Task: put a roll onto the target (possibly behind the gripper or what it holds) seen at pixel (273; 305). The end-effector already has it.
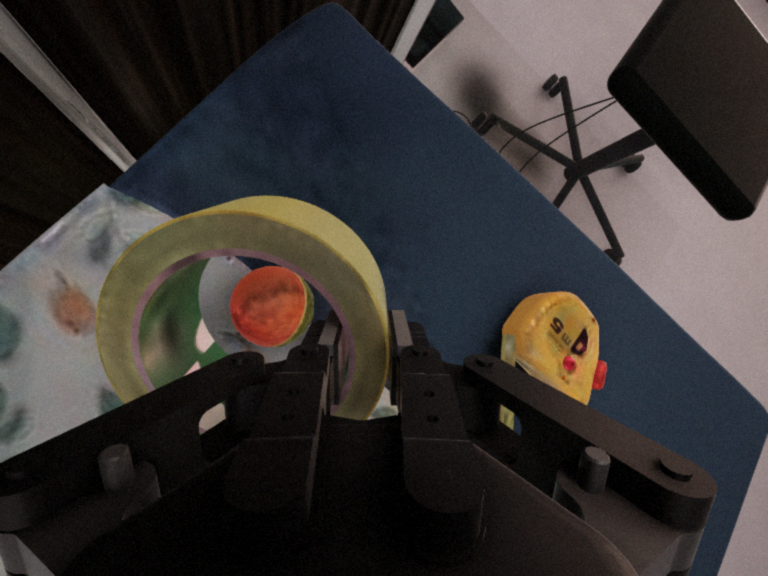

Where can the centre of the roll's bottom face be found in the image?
(277, 306)

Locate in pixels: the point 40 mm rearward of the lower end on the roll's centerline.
(251, 346)

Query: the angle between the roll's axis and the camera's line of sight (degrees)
26 degrees

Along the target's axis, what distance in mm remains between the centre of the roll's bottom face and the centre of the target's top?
Unclear from nearly end-on: about 9 to 31 mm. A look from the side would settle it.

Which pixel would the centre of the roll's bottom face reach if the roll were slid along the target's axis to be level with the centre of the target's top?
(276, 308)

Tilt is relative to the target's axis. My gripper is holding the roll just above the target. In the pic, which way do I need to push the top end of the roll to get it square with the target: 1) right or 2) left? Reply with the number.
1

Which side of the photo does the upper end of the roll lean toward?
The left.

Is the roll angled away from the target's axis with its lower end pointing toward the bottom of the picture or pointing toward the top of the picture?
up

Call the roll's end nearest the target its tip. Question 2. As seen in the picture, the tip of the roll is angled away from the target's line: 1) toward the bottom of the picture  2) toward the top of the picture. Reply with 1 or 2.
2

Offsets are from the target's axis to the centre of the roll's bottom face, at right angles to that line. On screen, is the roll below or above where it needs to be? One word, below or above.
below
